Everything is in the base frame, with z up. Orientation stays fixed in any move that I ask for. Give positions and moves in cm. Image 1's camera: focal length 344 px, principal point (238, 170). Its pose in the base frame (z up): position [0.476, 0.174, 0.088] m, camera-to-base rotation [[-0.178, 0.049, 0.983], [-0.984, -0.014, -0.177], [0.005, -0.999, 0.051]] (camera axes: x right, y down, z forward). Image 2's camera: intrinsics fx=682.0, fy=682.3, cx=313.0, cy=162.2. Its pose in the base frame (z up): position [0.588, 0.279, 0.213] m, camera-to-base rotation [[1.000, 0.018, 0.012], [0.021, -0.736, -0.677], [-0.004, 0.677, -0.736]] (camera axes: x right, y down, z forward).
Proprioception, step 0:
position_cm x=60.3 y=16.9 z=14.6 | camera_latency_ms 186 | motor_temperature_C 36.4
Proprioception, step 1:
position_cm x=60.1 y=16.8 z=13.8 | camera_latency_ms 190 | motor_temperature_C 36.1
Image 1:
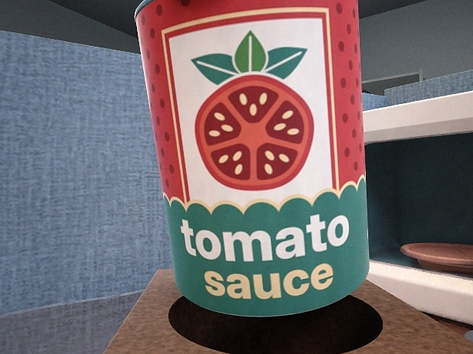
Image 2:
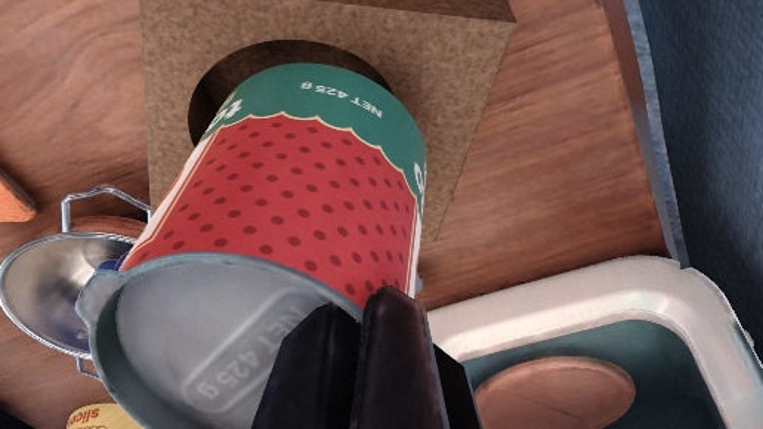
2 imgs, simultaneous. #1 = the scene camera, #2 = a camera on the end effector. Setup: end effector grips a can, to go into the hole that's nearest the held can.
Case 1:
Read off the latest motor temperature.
36.1 C
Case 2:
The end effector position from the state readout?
x=60.1 y=16.8 z=13.8
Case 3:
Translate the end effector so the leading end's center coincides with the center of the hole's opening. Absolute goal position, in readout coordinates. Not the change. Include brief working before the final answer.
Now at x=60.1 y=16.8 z=13.8
Move by x=-0.7 y=0.1 z=-1.3
x: 60.1 - 0.7 = 59.4
y: 16.8 + 0.1 = 16.9
z: 13.8 - 1.3 = 12.5
Final answer: x=59.4 y=16.9 z=12.5
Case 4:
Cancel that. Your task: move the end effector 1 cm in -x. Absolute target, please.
x=59.1 y=16.8 z=13.8
